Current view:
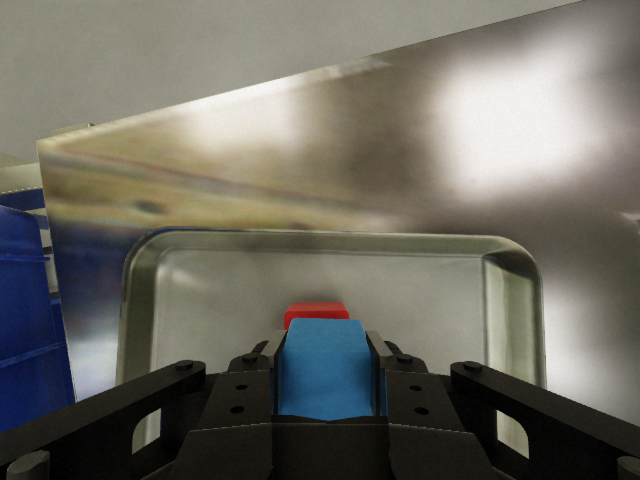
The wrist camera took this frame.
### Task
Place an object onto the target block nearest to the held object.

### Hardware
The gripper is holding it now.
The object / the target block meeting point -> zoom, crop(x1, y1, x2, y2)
crop(250, 300, 400, 450)
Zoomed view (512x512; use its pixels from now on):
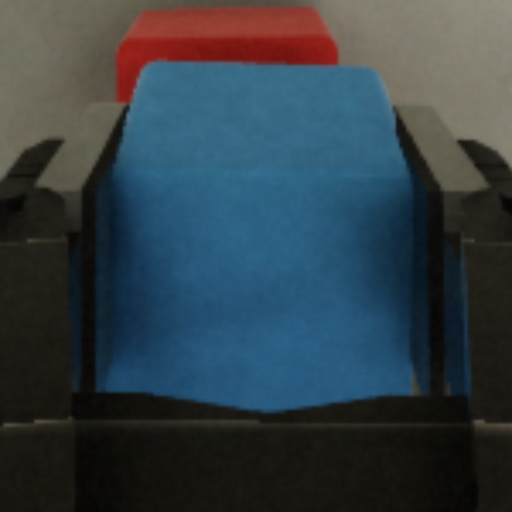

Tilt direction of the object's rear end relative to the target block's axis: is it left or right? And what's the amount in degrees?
0.6° left

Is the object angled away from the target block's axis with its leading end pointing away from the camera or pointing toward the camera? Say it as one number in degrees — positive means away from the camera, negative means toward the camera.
-9.9

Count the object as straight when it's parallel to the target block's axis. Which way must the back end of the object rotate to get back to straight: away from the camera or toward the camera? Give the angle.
Toward the camera, 9.9°

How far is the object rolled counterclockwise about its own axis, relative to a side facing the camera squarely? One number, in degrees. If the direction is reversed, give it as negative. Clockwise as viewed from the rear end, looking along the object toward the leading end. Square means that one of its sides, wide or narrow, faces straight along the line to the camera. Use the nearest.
-2.0

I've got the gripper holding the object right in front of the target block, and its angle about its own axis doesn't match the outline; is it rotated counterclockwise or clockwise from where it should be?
It's rotated 2.1° clockwise from where it should be.

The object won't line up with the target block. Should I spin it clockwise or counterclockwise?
Spin it 2.1° counterclockwise.

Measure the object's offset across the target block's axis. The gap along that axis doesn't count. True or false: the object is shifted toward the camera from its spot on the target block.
True

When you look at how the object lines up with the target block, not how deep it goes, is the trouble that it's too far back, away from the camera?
No

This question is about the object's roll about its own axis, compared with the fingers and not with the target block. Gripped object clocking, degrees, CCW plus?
-1.5°

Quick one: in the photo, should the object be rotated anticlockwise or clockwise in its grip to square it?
It should be rotated anticlockwise in its grip.

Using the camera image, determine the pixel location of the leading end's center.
(257, 185)

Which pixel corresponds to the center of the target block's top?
(228, 168)

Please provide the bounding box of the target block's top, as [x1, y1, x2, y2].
[117, 41, 341, 297]

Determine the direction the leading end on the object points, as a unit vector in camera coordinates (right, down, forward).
[0.01, -0.10, 0.99]

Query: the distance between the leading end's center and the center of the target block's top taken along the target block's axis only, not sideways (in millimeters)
13.4

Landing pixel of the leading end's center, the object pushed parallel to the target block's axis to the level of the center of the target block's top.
(256, 157)

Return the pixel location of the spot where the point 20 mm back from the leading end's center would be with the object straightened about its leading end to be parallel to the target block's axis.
(260, 238)

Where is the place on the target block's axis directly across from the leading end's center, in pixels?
(227, 196)
